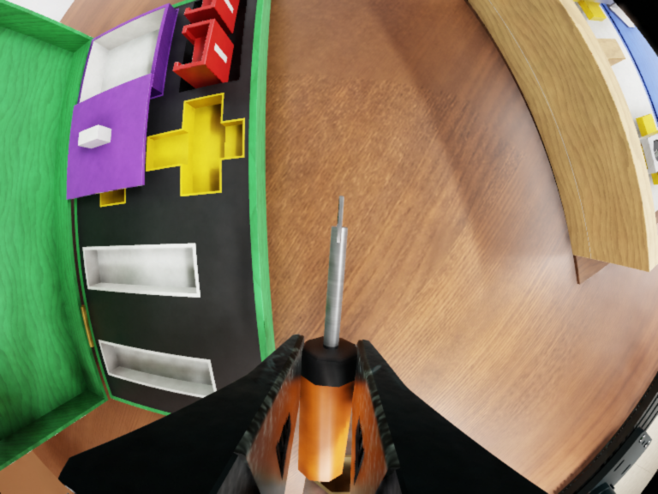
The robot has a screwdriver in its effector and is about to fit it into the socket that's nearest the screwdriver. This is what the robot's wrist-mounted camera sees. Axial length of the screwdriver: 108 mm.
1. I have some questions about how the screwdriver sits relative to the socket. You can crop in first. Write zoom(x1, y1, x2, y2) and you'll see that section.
zoom(230, 304, 420, 494)
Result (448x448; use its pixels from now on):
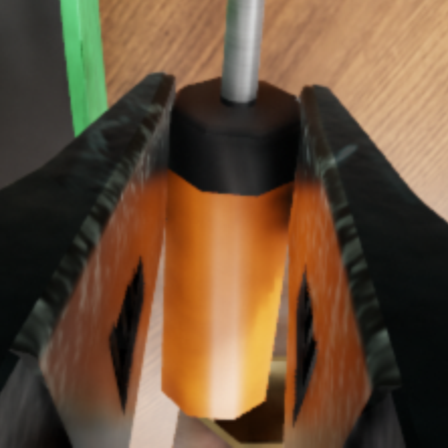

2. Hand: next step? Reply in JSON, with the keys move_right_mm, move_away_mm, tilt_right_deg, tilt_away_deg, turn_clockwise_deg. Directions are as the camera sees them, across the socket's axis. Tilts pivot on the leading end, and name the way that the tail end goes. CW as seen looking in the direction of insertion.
{"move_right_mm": 9.5, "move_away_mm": 1.8, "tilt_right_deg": -6, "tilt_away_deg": -1, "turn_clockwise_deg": 0}

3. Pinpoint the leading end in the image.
(214, 385)

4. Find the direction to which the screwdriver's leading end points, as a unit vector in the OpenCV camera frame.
[-0.07, 0.99, 0.09]

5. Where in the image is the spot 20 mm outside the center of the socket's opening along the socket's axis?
(266, 332)

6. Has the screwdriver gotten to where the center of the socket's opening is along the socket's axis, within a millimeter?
no

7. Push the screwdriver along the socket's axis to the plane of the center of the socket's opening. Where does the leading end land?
(216, 409)

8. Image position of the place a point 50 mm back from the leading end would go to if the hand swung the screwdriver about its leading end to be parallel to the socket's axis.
(198, 163)
